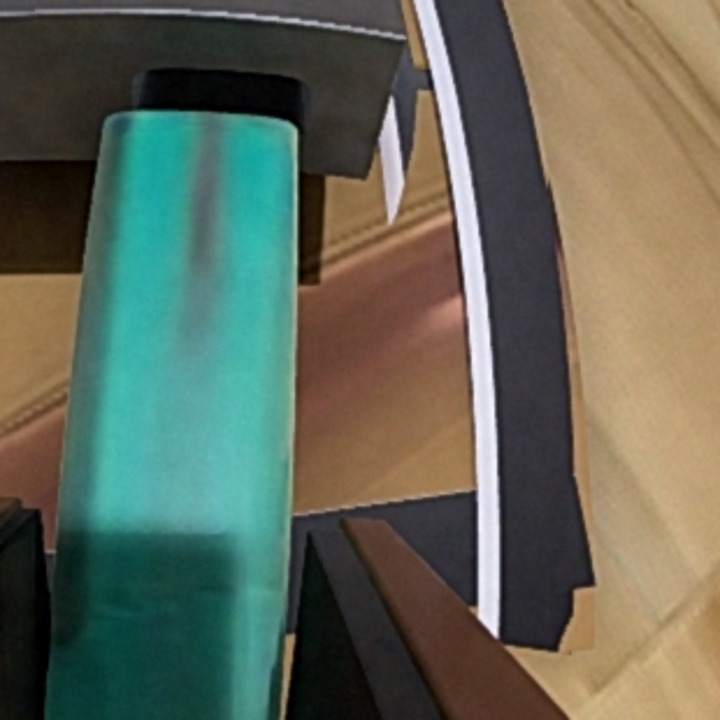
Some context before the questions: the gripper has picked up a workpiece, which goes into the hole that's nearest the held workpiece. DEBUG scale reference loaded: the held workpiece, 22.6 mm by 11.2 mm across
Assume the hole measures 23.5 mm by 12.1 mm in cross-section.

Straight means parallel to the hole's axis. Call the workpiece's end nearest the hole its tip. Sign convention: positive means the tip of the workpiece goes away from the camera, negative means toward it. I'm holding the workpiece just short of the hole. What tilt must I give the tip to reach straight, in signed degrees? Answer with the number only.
15
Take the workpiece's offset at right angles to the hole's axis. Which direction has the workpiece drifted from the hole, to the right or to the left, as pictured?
It has drifted to the left.
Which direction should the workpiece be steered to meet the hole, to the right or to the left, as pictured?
It should be steered to the right.
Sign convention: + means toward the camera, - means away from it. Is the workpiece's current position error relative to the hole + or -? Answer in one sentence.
The error is +.
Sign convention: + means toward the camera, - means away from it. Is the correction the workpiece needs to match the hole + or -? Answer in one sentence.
The correction is -.
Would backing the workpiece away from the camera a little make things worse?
No
